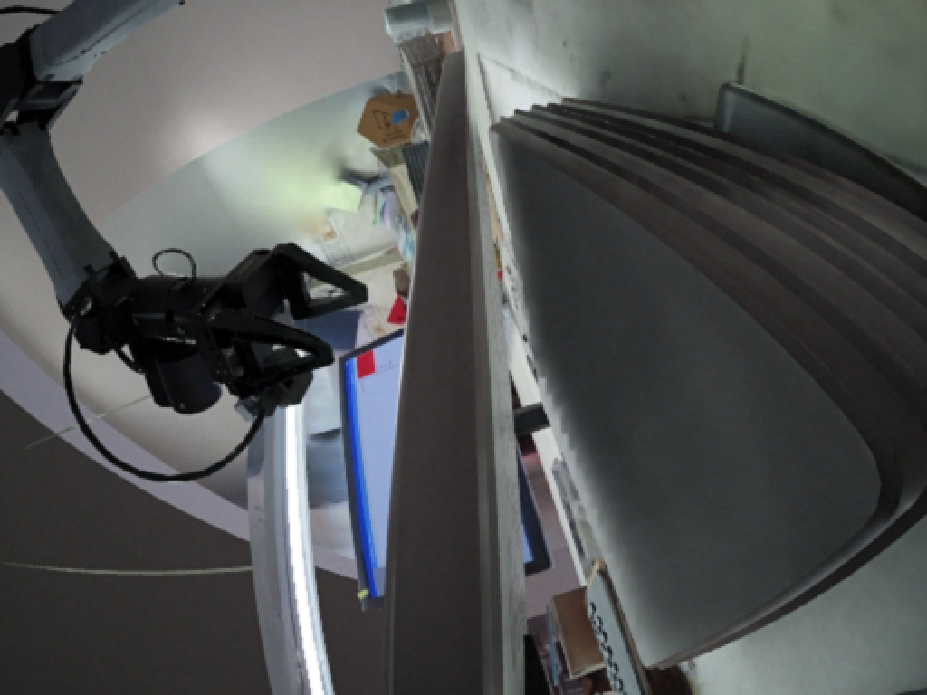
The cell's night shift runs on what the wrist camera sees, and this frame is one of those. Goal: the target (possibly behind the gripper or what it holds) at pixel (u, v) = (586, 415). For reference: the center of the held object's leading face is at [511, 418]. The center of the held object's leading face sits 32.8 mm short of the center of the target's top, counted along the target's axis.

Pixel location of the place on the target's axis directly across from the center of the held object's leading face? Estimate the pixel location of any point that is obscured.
[515, 437]
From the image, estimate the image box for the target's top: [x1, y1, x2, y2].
[484, 124, 915, 671]
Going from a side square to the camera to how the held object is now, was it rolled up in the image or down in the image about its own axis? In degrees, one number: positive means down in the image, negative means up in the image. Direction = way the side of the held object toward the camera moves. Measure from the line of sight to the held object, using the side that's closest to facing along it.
-28
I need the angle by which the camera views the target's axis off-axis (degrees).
78
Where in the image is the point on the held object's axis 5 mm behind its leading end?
[498, 419]
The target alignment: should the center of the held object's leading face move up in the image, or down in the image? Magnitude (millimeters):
8.0 mm down
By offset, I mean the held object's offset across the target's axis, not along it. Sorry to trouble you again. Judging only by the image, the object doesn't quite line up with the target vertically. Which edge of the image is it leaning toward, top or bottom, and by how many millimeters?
Top, 8.0 mm
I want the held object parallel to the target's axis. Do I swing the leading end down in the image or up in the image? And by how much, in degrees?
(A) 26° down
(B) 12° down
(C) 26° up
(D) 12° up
D
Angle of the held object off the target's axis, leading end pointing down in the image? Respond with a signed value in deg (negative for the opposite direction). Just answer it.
12
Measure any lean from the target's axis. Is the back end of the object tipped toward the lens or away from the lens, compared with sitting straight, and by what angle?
Away from the lens, 2°
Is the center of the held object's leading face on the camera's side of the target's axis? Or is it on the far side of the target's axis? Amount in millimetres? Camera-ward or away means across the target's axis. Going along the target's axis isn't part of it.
Hard to tell from this view: probably between 33.0 mm to the camera's side and 18.0 mm to the camera's side. I'd look again from closer, or from another side.
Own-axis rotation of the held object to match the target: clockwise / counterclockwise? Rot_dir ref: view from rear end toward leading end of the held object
Counterclockwise
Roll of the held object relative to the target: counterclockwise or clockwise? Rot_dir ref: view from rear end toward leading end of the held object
Clockwise
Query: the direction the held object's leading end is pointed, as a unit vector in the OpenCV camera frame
[0.99, -0.10, -0.11]
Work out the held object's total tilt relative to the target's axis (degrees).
12
